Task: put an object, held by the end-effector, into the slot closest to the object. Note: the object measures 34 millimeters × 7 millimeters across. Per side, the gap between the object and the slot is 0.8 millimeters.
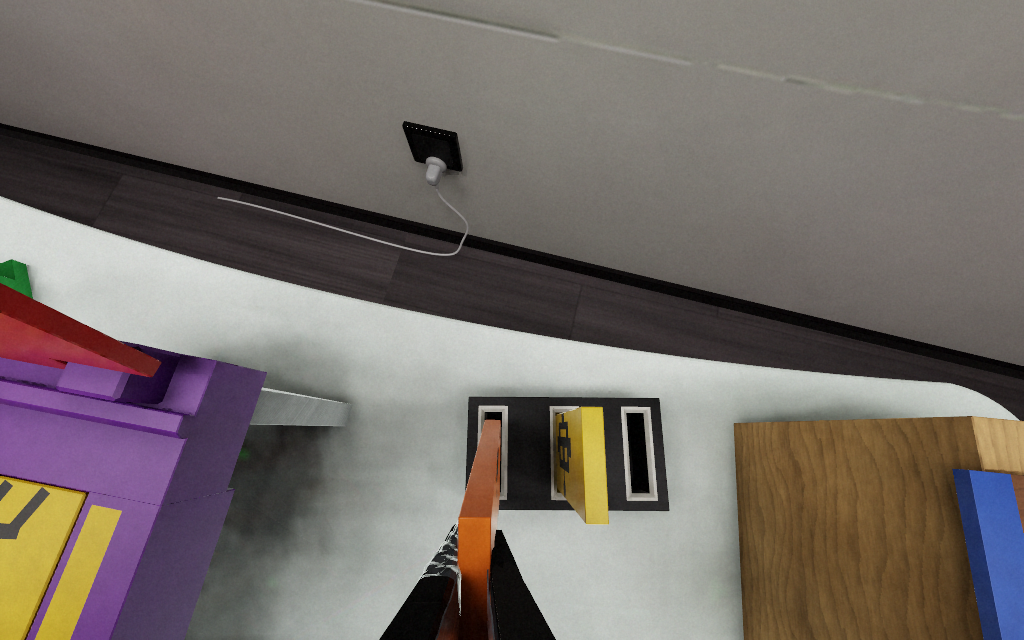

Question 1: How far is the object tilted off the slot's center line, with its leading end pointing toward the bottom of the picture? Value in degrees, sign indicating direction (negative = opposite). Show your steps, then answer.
Leading end at (492, 458)
50 mm back along its center line: (485, 509)
If it were straight, that would be at (485, 469)
The difference has a component of 40.7 px toward the bottom of the picture
At about 3.41 px/mm, that's 40.7 / 3.41 = 11.9 mm
Its tail end leans asin(11.9 / 50) = 14° that way, so its leading end points toward the top of the picture
=> -14
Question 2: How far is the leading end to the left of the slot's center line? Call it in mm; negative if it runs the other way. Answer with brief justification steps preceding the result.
Leading end at (492, 458), slot at (492, 451)
Gap along the axis ≈ 9.6 mm
Pushed straight in, it lands at (493, 457)
Its miss has a component of 0.7 px to the right
Scale that way ≈ 2.16 px/mm
Offset = 0.7 / 2.16 = 0.3 mm
=> -0.3
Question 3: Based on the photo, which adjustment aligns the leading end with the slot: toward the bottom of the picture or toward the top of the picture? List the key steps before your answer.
Leading end at (492, 458), slot at (492, 451)
Gap along the axis ≈ 9.6 mm
Pushed straight in, it lands at (493, 457)
Its miss has a component of 5.9 px toward the bottom of the picture
Scale that way ≈ 2.27 px/mm
Offset = 5.9 / 2.27 = 2.6 mm
=> up
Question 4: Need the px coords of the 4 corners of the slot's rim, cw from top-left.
(482, 409), (504, 409), (503, 495), (479, 495)
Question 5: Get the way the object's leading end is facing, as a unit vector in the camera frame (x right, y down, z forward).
[-0.01, 0.03, 1.00]
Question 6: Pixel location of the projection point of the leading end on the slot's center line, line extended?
(491, 452)
